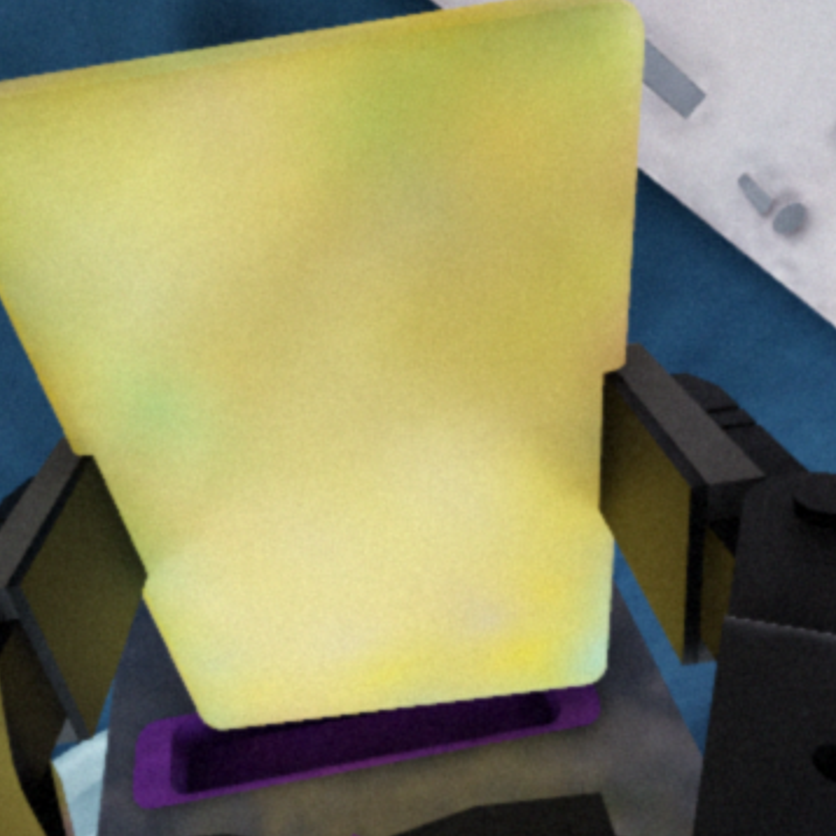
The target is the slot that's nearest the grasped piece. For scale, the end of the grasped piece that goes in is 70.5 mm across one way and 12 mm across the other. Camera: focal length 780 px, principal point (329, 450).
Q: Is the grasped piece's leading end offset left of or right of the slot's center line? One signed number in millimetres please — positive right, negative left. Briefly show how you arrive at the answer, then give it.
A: Leading end at (398, 686), slot at (360, 722)
Gap along the axis ≈ 10.1 mm
Pushed straight in, it lands at (404, 714)
Its miss has a component of 44.8 px right
Scale that way ≈ 5.34 px/mm
Offset = 44.8 / 5.34 = 8.4 mm
=> 8.4
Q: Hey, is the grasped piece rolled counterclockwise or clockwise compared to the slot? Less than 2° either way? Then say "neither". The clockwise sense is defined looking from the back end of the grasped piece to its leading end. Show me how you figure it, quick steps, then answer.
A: Across its leading end, its midline runs from (213, 708) to (592, 662)
Matched to the slot, that would run from (212, 721) to (587, 649)
So it's rolled about 5° clockwise
=> Clockwise
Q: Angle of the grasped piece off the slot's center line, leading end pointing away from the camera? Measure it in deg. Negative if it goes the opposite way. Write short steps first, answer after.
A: If it were straight, the grasped piece would be seen about 31° from end-on
It's seen about 36° from end-on
Its back end leans 36 - 31 = 5° farther from the camera, so its leading end points closer to the camera
=> -5
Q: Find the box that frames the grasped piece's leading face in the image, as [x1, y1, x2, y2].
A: [212, 641, 593, 734]
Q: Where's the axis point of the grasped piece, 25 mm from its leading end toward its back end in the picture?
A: (379, 590)
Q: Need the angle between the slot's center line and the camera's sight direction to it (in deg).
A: 29
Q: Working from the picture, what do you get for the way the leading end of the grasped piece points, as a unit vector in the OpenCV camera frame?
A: [0.17, 0.79, 0.59]
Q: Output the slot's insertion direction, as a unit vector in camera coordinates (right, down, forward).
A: [0.17, 0.73, 0.66]
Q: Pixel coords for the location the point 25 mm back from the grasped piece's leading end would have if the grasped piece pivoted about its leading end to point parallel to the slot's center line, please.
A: (380, 601)
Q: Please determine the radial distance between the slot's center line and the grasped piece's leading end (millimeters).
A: 8.4
